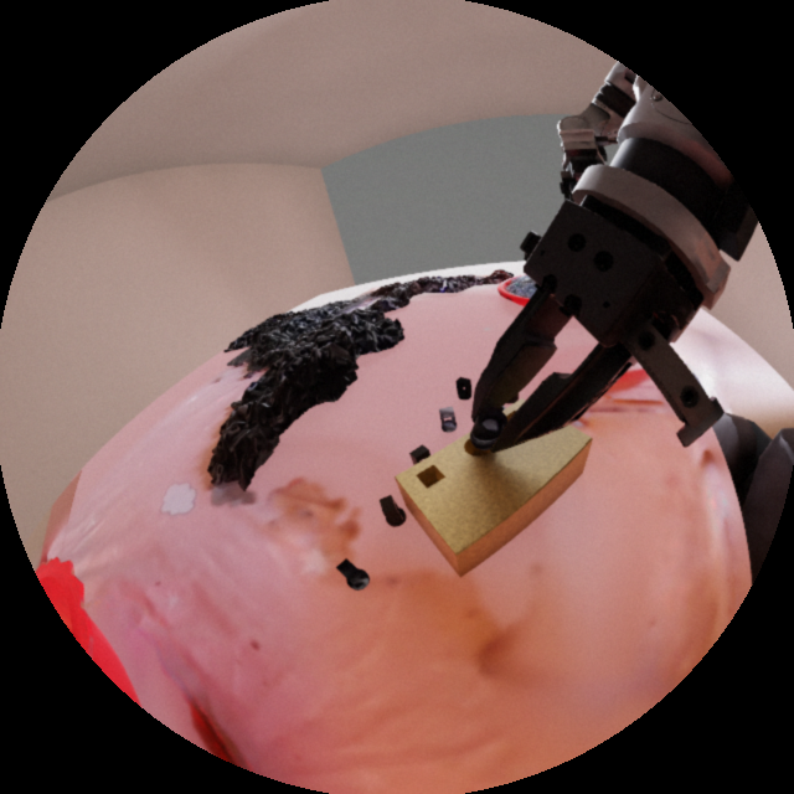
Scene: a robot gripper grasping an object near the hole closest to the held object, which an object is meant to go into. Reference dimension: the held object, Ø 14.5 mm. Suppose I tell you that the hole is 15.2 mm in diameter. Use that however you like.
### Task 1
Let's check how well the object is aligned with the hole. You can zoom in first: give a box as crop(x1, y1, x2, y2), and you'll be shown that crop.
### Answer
crop(420, 370, 550, 500)
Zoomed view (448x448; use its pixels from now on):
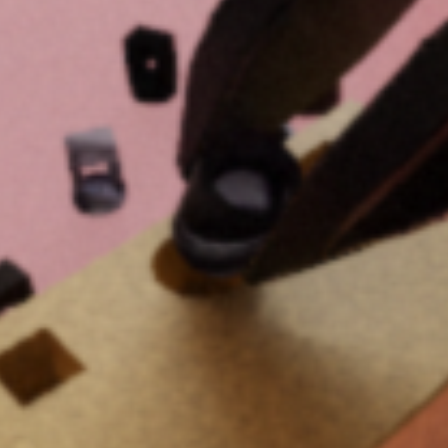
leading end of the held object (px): (213, 242)
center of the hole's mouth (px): (201, 261)
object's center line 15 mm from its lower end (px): (241, 192)
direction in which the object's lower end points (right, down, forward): [0.00, 0.59, 0.81]
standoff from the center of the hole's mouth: 3 mm
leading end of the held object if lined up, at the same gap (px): (200, 248)
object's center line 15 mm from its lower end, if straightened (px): (208, 165)
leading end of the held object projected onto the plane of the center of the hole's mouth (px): (214, 254)
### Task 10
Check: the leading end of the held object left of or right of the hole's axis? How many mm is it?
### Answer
2 mm right
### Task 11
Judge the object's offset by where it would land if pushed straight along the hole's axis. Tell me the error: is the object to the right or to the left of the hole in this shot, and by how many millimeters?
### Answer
To the right, 2 millimeters
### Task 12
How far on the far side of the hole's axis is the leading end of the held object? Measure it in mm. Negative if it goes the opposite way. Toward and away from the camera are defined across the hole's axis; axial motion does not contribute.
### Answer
1
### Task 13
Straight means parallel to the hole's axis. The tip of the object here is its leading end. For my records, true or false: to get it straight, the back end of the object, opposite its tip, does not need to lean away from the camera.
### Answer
False
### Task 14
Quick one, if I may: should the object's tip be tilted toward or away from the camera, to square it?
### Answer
Toward
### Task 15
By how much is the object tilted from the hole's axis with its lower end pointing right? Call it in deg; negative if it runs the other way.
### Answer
-17
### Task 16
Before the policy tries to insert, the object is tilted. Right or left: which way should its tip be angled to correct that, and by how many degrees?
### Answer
Right, 17 degrees
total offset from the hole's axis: 2 mm
